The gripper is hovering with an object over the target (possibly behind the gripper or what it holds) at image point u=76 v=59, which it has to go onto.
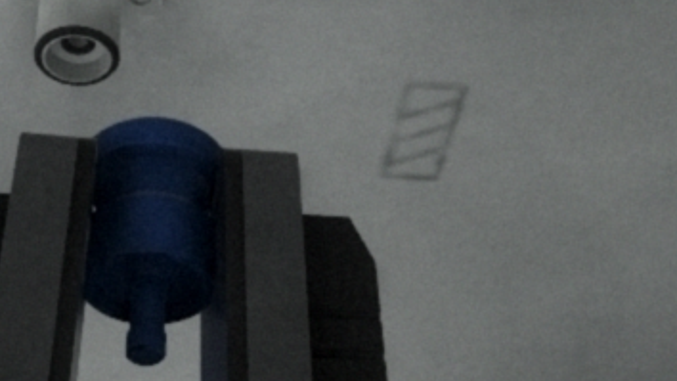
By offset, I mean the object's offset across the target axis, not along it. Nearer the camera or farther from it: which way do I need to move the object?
Nearer the camera.
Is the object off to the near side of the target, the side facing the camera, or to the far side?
far
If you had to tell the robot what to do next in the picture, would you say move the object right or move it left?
I'd say move it left.
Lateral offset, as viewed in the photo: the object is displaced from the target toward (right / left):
Right
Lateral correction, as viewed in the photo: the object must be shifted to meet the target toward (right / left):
Left
